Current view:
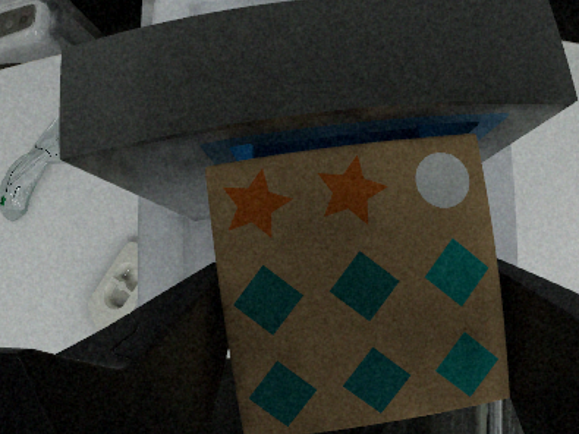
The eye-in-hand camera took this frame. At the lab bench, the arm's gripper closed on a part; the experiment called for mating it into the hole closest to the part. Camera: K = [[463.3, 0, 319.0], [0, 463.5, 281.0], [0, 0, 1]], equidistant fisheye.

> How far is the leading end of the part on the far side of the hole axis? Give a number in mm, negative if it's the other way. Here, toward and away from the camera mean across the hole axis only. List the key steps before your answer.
Leading end at (336, 172), hole at (348, 161)
Gap along the axis ≈ 5.2 mm
Pushed straight in, it lands at (334, 153)
Its miss has a component of 9.9 px nearer to the camera
Scale that way ≈ 0.85 px/mm
Offset = 9.9 / 0.85 = 11.6 mm
So: -11.6

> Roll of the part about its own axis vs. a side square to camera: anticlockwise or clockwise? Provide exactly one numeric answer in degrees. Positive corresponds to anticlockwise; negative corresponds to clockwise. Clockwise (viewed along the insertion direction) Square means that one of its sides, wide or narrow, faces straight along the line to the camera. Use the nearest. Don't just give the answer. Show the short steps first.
Across its leading end, its midline runs from (228, 188) to (441, 161)
Square to the camera, that would run from (230, 189) to (444, 159)
So it's rolled about 5° clockwise
So: -5
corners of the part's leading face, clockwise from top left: (203, 162), (478, 130), (418, 182), (243, 204)
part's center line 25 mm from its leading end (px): (349, 267)
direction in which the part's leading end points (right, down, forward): [-0.13, -0.99, -0.02]
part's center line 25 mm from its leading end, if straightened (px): (349, 267)
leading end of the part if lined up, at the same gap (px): (351, 179)
